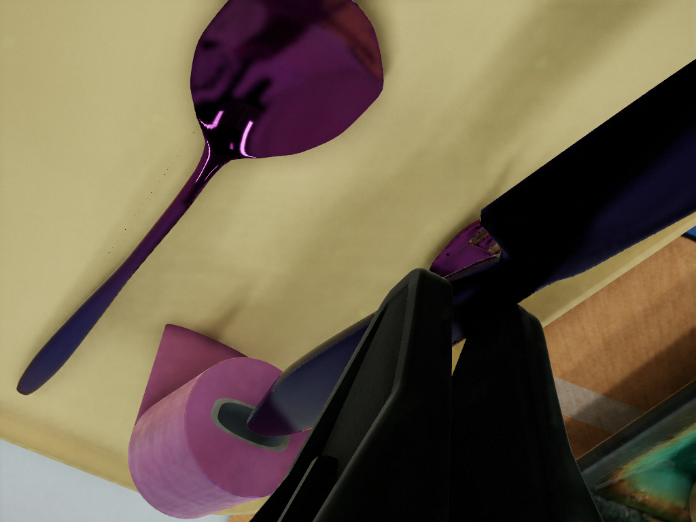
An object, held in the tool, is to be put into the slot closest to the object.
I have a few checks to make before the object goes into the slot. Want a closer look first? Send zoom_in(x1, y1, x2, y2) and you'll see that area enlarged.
zoom_in(110, 232, 400, 522)
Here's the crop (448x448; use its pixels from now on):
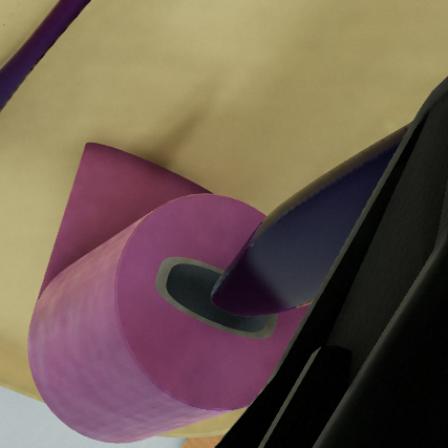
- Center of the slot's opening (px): (218, 298)
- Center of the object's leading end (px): (227, 303)
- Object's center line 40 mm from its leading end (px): (334, 236)
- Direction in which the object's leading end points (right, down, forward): [-0.46, 0.39, 0.80]
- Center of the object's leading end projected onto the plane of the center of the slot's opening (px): (209, 312)
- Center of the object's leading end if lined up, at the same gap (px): (236, 289)
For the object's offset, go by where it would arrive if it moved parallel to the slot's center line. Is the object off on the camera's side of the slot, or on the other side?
the camera's side
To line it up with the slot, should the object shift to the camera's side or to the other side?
the other side
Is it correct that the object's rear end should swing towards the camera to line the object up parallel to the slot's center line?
No
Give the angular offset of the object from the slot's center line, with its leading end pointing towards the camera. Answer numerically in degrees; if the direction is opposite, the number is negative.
-4
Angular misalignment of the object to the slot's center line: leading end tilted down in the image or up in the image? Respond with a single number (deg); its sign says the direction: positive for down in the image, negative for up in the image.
3
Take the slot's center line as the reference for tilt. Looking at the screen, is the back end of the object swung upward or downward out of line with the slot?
upward
